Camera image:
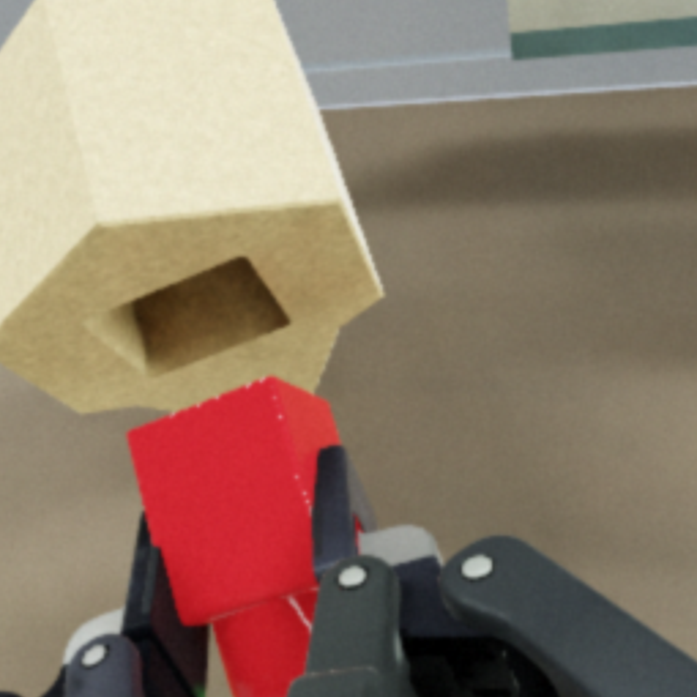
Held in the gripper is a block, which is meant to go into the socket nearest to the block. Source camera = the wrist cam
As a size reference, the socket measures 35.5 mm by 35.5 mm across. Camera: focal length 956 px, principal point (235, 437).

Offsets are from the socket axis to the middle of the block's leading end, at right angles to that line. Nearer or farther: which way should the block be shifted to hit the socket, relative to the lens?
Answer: Farther
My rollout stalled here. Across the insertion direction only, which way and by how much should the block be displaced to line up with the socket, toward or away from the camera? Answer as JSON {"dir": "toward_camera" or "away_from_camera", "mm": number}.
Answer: {"dir": "away_from_camera", "mm": 3}
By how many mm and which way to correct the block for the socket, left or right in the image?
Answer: 3 mm left
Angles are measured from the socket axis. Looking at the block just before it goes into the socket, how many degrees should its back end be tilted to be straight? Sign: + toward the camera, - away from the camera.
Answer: +6.5°
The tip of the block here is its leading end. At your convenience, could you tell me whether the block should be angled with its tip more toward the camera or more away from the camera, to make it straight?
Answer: Away
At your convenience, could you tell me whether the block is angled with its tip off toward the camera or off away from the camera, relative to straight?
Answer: Toward
